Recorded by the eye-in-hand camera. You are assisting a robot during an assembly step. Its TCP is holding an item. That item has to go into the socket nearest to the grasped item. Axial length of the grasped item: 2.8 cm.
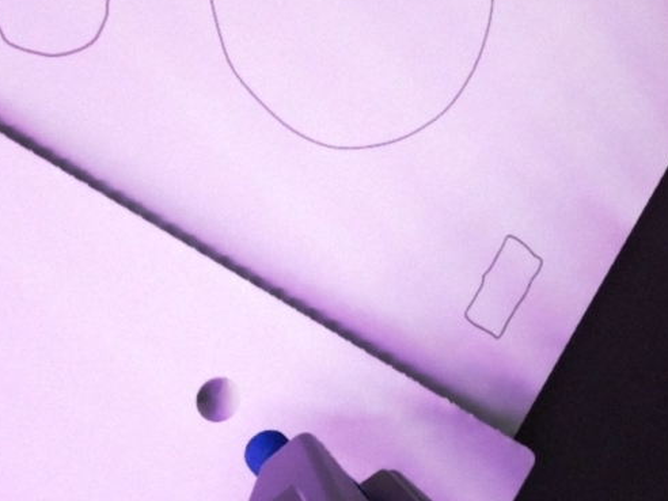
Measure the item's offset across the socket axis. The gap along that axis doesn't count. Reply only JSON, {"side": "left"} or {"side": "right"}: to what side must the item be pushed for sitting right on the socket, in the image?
{"side": "left"}
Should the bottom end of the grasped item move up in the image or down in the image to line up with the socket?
Up
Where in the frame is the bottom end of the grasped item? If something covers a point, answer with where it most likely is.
(266, 451)
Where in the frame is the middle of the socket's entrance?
(219, 399)
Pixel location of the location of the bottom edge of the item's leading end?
(266, 474)
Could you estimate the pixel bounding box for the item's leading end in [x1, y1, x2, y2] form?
[243, 428, 288, 474]
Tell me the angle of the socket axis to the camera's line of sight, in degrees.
22
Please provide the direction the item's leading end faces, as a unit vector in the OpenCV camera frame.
[-0.34, -0.17, 0.93]
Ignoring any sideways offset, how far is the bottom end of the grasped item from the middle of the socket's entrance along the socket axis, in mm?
26 mm
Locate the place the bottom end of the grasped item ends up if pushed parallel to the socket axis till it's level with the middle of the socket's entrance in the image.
(224, 407)
